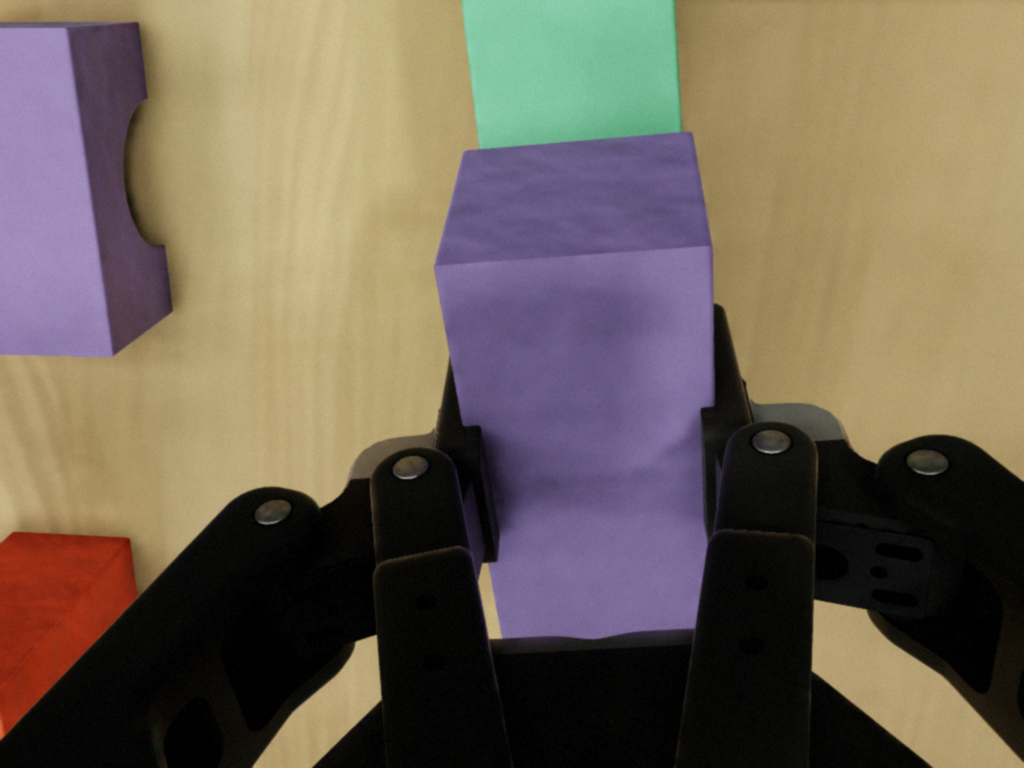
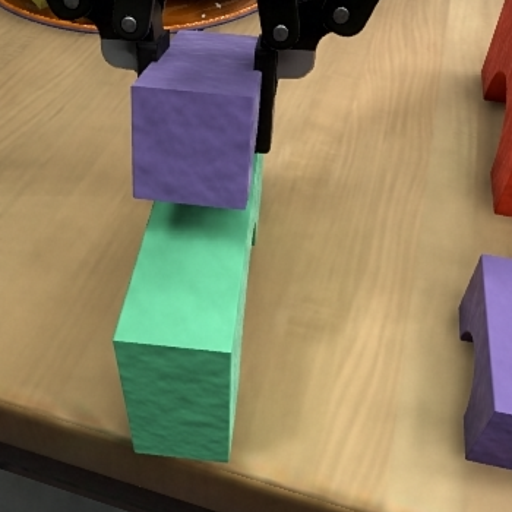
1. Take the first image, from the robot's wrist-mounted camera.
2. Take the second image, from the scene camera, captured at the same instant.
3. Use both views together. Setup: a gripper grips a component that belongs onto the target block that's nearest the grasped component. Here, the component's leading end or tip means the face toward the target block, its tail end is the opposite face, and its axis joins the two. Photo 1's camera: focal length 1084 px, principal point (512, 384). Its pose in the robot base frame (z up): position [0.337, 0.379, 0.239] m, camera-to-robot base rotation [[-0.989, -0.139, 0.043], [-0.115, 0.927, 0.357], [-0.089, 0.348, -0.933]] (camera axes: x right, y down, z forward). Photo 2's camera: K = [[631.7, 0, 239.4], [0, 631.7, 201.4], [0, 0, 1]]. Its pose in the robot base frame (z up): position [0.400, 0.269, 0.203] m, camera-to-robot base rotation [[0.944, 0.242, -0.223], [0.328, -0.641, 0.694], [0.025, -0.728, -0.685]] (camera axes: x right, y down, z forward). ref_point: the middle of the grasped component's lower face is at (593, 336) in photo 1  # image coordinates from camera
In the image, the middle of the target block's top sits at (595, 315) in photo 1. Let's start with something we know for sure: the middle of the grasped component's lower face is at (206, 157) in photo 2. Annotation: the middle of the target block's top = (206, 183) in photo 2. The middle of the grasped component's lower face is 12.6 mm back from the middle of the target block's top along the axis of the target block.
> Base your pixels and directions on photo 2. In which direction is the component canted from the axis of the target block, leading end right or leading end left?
left
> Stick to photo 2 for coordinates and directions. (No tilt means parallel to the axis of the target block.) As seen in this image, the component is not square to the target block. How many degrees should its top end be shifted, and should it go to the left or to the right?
3 degrees, to the left
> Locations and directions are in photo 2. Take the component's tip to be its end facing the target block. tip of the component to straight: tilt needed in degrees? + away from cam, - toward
+15°
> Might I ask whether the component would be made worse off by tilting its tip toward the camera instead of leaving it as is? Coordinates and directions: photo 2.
Yes
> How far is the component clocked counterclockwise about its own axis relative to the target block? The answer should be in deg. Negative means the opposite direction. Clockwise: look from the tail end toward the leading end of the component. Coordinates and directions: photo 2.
-1
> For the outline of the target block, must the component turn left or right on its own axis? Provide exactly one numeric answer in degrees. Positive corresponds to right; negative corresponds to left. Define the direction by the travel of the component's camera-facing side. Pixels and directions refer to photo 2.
+1
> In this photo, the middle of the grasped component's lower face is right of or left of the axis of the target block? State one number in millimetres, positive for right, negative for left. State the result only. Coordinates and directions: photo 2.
+0.1
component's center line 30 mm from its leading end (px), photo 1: (592, 441)
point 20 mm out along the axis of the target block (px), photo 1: (593, 349)
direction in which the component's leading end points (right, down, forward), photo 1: [0.07, -0.58, 0.81]
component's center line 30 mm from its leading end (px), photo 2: (210, 79)
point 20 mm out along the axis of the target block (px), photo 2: (206, 142)
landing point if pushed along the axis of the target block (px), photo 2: (207, 183)
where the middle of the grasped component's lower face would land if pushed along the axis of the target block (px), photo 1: (594, 316)
